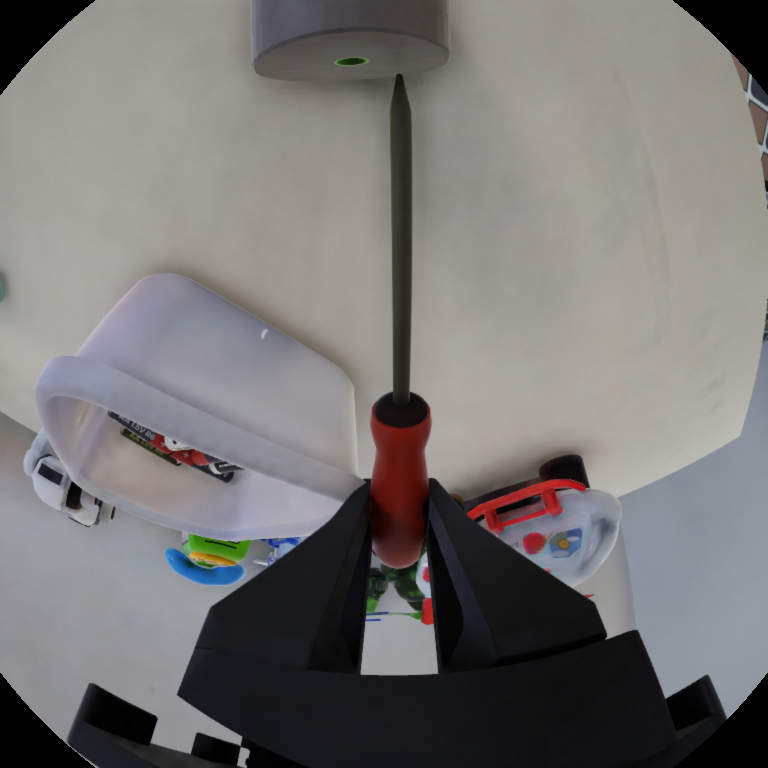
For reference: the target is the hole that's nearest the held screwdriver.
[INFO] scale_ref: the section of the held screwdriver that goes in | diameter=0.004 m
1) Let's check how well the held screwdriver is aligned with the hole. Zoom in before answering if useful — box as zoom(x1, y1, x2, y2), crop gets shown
zoom(320, 0, 540, 220)
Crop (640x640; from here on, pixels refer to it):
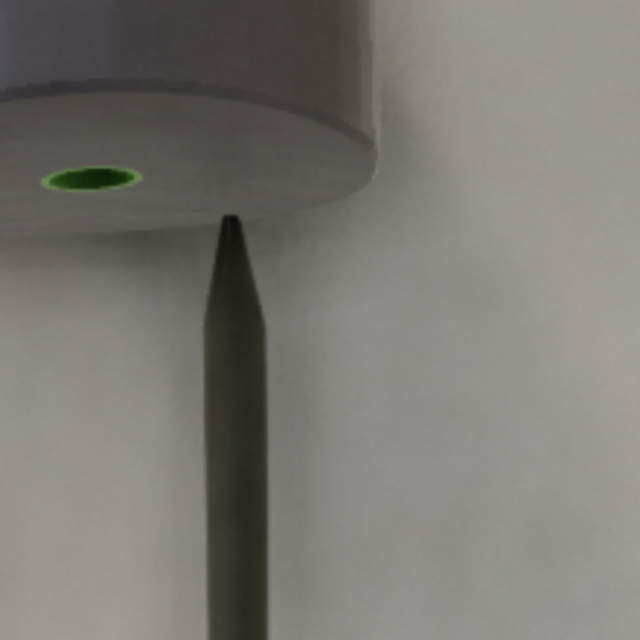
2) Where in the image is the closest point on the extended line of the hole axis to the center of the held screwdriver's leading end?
[93, 216]
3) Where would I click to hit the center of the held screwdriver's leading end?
[230, 217]
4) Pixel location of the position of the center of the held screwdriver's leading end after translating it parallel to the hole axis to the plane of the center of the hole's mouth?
[229, 180]
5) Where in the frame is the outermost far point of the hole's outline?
[94, 189]
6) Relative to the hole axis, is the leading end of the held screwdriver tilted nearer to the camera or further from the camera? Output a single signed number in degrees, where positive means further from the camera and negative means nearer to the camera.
5.7
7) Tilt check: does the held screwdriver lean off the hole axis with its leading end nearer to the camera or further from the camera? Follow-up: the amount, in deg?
Further, 5.7 deg
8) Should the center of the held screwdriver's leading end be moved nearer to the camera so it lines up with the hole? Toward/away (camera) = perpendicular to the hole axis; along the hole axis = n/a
Yes
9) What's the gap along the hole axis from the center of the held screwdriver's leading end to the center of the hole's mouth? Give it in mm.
2.6 mm
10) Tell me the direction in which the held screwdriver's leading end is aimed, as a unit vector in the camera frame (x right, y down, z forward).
[-0.02, -0.83, -0.56]
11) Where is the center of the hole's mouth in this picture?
[91, 179]
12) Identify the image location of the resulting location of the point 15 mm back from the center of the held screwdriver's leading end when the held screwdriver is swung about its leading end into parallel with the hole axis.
[235, 434]
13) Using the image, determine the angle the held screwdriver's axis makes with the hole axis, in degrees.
5.7 deg
